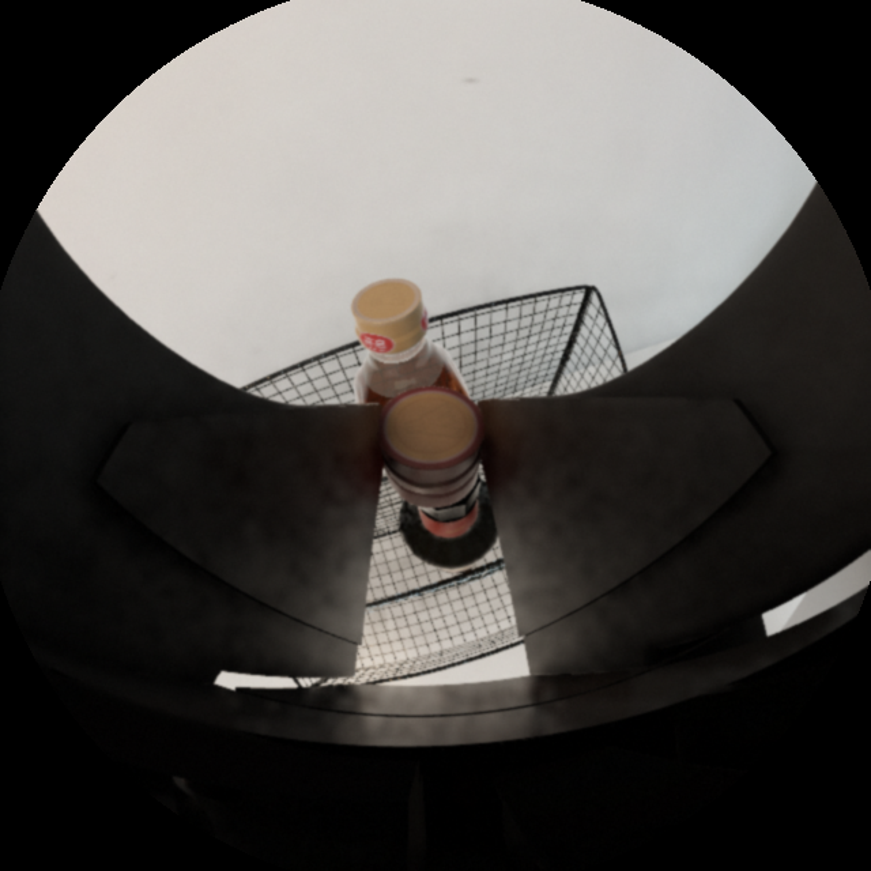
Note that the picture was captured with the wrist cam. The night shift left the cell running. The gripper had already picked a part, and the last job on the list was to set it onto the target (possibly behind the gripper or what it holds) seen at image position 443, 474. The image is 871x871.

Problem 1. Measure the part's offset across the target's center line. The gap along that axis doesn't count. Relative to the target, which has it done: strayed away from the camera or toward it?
away
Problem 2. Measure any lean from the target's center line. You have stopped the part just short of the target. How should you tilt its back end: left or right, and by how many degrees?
Left, 5°
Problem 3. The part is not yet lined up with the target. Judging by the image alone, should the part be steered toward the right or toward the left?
Toward the right
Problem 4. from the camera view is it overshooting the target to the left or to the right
to the left
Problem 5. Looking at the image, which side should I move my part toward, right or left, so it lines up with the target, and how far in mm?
Right, 3 mm
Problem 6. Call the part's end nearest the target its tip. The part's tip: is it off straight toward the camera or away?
Toward, by 11°.
